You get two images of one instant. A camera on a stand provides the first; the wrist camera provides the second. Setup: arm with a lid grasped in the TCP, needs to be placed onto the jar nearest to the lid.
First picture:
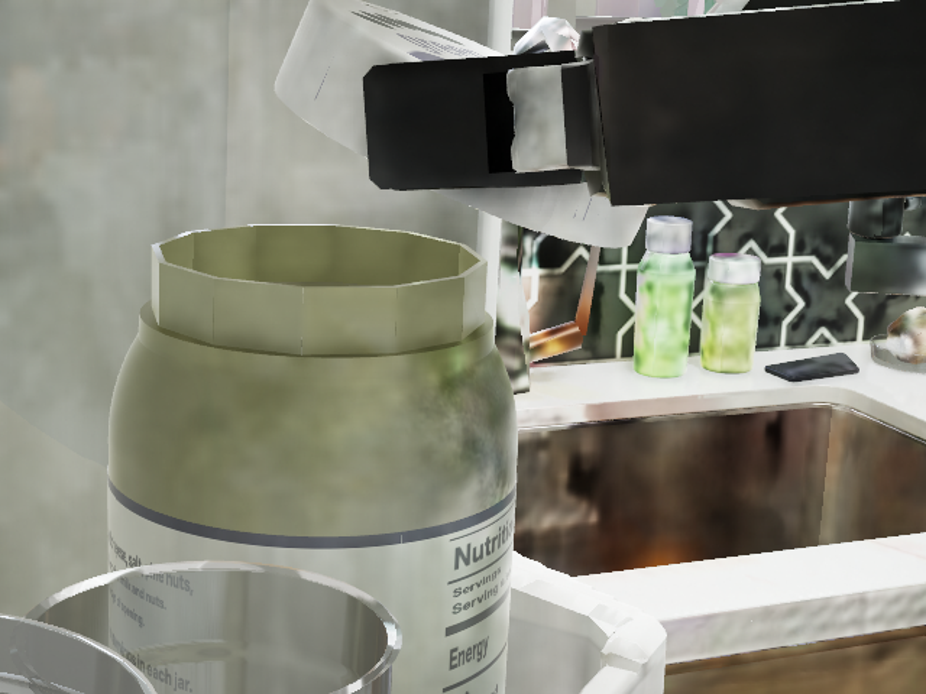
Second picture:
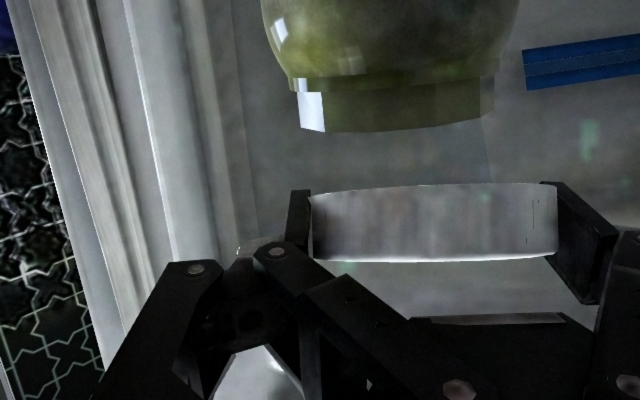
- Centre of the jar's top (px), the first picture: [319, 251]
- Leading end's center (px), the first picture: [455, 161]
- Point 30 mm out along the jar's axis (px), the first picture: [321, 104]
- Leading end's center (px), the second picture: [425, 194]
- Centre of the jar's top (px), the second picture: [393, 115]
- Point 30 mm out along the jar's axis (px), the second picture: [397, 194]
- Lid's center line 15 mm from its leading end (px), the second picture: [427, 241]
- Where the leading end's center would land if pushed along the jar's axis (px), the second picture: [422, 127]
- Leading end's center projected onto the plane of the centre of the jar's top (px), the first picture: [451, 269]

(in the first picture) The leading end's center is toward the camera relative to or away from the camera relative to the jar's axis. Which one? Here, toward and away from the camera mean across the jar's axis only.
Toward

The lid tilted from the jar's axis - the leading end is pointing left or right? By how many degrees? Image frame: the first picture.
Left, 21°

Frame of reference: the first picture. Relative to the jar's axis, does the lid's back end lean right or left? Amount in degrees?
Right, 21°

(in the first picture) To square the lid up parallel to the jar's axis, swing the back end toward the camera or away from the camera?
Away

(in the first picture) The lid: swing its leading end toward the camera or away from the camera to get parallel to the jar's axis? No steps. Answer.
Toward
